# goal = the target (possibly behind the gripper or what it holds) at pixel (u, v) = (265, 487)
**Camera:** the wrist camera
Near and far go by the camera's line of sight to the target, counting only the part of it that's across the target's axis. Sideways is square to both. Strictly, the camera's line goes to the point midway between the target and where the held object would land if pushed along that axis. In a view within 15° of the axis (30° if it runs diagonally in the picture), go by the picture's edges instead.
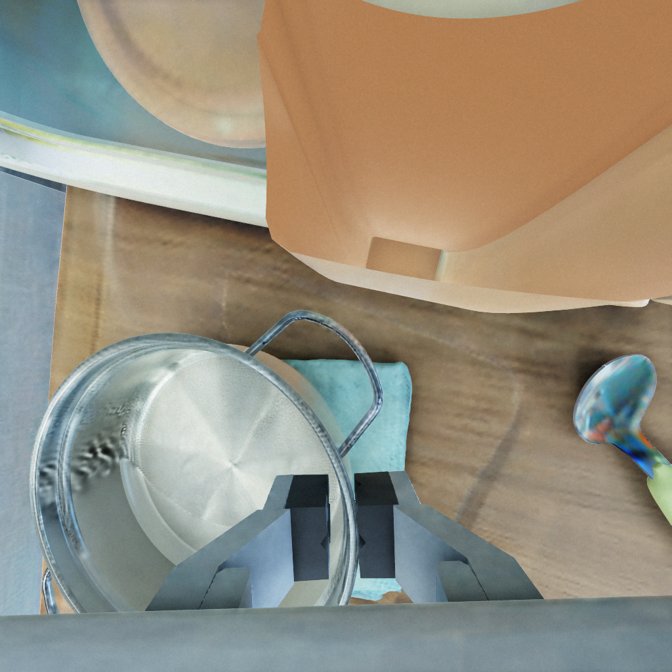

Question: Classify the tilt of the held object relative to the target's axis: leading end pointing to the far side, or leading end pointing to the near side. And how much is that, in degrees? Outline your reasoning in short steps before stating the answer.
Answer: If it were straight, the held object would be seen about 39° from end-on
It's seen about 39° from end-on
Its tail end leans 39 - 39 = 0°
=> 0°
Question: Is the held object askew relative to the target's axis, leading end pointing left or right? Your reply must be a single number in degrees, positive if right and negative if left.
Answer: 7
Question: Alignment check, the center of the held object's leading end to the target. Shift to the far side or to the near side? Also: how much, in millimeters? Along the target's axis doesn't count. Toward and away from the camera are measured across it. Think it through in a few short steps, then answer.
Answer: Leading end at [234, 463], target at [265, 487]
Gap along the axis ≈ 8.4 mm
Pushed straight on, it lands at [243, 450]
Its miss has a component of 19.0 px to the near side
Scale that way ≈ 2.22 px/mm
Offset = 19.0 / 2.22 = 8.6 mm
=> 8.6 mm to the far side
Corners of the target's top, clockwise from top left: [124, 354], [408, 359], [400, 615], [150, 589]
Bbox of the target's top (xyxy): [124, 354, 408, 615]
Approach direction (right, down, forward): [0.10, -0.14, 0.98]
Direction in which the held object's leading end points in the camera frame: [0.19, -0.06, 0.98]
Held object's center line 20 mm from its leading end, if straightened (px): [205, 500]
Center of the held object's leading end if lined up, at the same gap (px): [257, 502]
